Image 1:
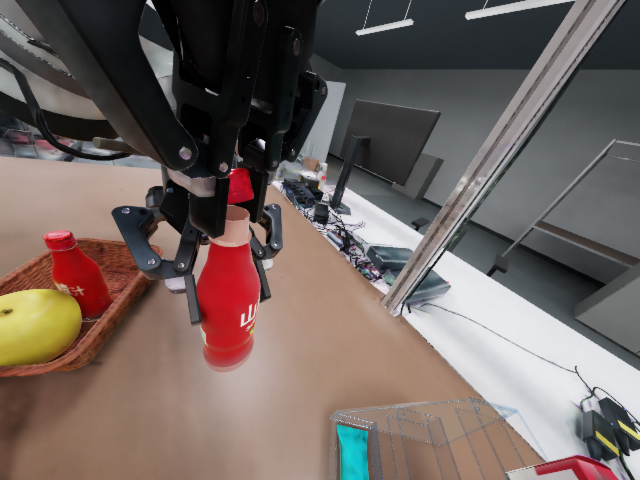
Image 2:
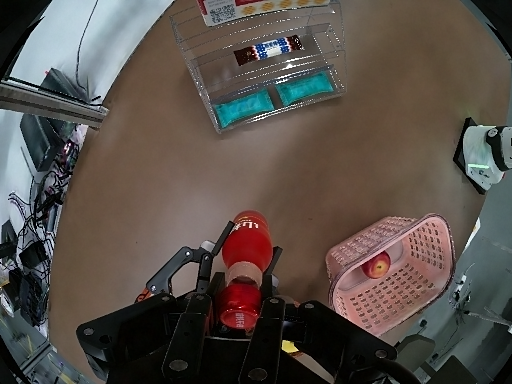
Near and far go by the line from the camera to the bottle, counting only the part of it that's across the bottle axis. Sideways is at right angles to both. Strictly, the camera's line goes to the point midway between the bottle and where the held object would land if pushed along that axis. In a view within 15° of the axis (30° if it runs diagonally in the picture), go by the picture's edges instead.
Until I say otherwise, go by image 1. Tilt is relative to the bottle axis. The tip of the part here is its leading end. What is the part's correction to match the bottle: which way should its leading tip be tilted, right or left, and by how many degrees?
Left, 14.3 degrees
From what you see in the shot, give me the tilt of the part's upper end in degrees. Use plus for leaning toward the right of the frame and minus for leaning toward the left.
-14.3°
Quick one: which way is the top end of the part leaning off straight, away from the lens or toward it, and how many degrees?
Away from the lens, 15.3°
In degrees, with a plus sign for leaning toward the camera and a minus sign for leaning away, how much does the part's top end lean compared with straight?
-15.3°
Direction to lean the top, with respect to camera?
Toward the camera.
